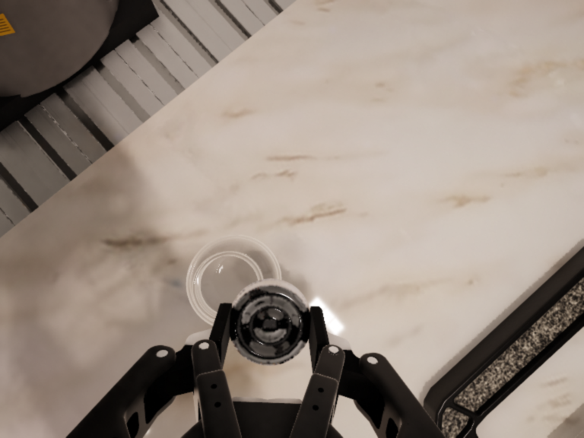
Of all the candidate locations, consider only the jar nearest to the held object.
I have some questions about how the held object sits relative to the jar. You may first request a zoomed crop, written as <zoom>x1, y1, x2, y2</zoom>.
<zoom>150, 170, 390, 410</zoom>
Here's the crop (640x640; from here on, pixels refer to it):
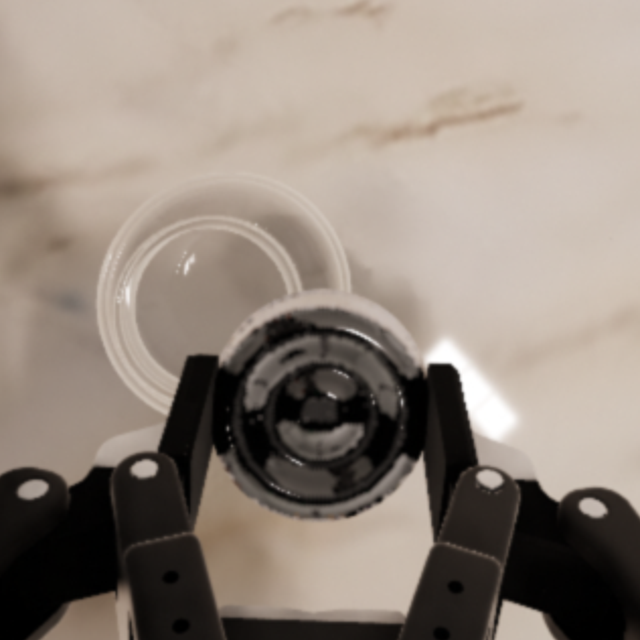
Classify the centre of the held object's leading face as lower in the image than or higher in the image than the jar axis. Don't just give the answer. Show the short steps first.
Leading end at (321, 394), jar at (206, 312)
Gap along the axis ≈ 8.3 mm
Pushed straight on, it lands at (321, 388)
Its miss has a component of 76.9 px toward the bottom of the picture
Scale that way ≈ 4.0 px/mm
Offset = 76.9 / 4.0 = 19.2 mm
Answer: lower
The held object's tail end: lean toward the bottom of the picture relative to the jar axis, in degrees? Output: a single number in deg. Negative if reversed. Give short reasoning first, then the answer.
Leading end at (321, 394)
10 mm back along its center line: (321, 410)
If it were straight, that would be at (320, 403)
The difference has a component of 6.8 px toward the bottom of the picture
At about 4.39 px/mm, that's 6.8 / 4.39 = 1.5 mm
Its tail end leans asin(1.5 / 10) = 9° that way, so its leading end points toward the top of the picture
Answer: +9
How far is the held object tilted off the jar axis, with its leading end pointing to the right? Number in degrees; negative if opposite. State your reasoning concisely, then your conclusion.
Leading end at (321, 394)
10 mm back along its center line: (321, 410)
If it were straight, that would be at (320, 403)
The difference has a component of 0.2 px to the right
At about 4.27 px/mm, that's 0.2 / 4.27 = 0.0 mm
Its tail end leans asin(0.0 / 10) = 0° that way
Answer: 0
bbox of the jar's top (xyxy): [112, 219, 299, 407]
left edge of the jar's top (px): (111, 312)
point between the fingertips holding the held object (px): (322, 386)
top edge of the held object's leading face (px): (321, 288)
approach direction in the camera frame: [-0.06, 0.10, 0.99]
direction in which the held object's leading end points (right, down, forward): [-0.06, -0.05, 1.00]
